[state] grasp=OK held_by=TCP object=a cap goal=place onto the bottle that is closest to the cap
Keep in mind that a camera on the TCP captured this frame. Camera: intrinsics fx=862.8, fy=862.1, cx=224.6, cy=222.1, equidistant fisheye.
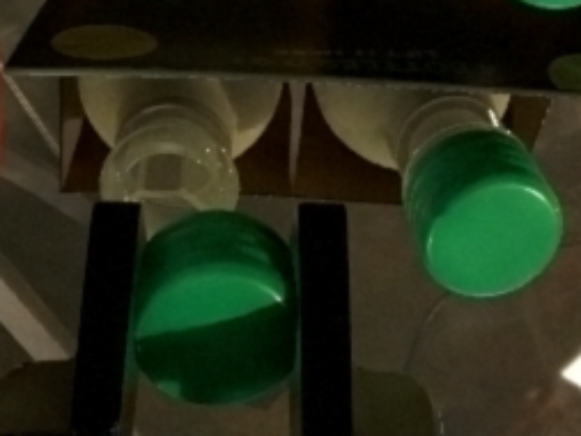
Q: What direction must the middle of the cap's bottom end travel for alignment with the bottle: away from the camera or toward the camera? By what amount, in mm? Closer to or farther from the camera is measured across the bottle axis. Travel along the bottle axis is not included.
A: Toward, 1.3 mm

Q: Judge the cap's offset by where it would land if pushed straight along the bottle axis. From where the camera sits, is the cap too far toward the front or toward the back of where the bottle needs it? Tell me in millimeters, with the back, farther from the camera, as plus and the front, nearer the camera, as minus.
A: +1.3 mm

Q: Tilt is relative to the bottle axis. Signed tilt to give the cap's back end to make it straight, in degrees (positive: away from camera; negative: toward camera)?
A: +5.2°

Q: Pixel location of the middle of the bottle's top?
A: x=164, y=238

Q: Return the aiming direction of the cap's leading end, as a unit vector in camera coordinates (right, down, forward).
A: [-0.01, -0.47, 0.88]

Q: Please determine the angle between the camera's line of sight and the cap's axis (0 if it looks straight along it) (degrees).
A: 31.7 deg

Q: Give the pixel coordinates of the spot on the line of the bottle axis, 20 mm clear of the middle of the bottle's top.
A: x=158, y=315

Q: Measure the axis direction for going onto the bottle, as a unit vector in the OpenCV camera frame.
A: [-0.01, -0.55, 0.84]

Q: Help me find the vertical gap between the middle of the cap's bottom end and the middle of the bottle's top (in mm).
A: 8.6 mm

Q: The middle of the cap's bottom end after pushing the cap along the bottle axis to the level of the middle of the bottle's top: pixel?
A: x=216, y=247

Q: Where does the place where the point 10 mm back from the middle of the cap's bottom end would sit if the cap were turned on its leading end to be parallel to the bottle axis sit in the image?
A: x=216, y=318

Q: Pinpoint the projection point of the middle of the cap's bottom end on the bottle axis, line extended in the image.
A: x=162, y=269
